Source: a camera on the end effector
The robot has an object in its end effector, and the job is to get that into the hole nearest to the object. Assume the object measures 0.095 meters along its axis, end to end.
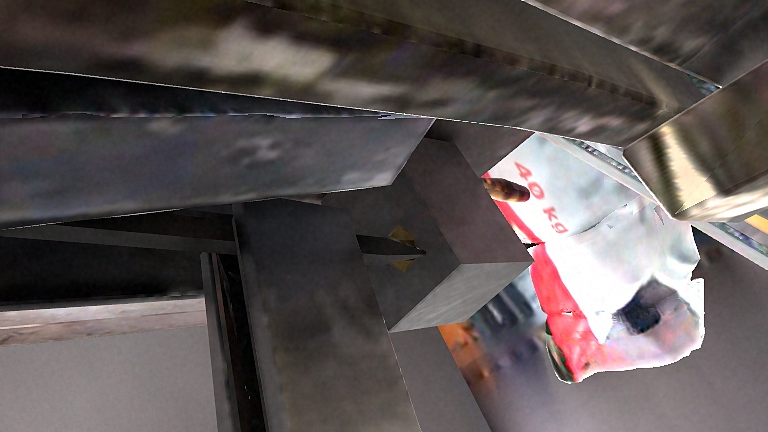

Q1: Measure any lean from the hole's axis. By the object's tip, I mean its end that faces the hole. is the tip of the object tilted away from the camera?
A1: no
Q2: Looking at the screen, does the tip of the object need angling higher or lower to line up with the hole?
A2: Higher
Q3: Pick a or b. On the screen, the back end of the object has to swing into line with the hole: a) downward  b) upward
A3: a
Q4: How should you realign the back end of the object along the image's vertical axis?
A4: Tilt it down
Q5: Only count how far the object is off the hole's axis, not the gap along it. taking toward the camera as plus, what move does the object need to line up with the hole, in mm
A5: -9.1 mm
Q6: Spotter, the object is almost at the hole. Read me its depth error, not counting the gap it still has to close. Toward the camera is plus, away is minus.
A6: +9.1 mm
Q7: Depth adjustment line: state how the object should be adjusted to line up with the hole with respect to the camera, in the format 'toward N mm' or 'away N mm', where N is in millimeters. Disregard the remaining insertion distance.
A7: away 9.1 mm
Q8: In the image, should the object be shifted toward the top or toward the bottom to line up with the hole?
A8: Toward the top
